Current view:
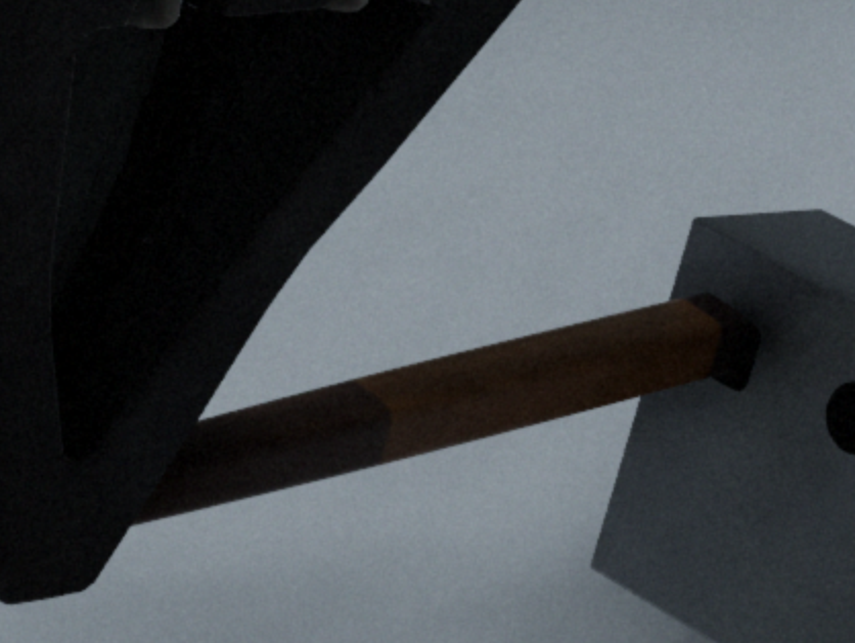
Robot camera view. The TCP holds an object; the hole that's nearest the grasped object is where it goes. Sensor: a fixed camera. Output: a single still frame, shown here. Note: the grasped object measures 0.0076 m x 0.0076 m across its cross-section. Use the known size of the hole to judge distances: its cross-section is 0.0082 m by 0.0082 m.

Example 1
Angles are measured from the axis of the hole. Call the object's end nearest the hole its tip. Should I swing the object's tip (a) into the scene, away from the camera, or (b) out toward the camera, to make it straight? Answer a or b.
a
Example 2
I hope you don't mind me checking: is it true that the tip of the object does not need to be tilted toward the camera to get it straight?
Yes
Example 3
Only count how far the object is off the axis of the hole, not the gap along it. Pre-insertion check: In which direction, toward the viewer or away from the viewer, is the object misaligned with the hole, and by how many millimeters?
Toward the viewer, 1.0 mm
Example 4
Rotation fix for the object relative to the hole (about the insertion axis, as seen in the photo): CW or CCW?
CCW
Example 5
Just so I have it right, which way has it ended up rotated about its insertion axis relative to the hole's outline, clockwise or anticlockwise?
Clockwise
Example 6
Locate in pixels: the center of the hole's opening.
(727, 348)
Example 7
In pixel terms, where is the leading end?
(722, 330)
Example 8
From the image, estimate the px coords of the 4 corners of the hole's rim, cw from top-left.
(710, 301), (764, 329), (744, 395), (691, 366)
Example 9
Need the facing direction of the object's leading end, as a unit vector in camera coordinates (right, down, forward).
[0.64, -0.18, 0.74]
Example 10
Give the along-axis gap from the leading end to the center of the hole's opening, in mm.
1.8
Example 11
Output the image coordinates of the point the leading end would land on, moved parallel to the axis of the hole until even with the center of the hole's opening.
(732, 329)
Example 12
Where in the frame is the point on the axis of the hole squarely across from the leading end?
(717, 349)
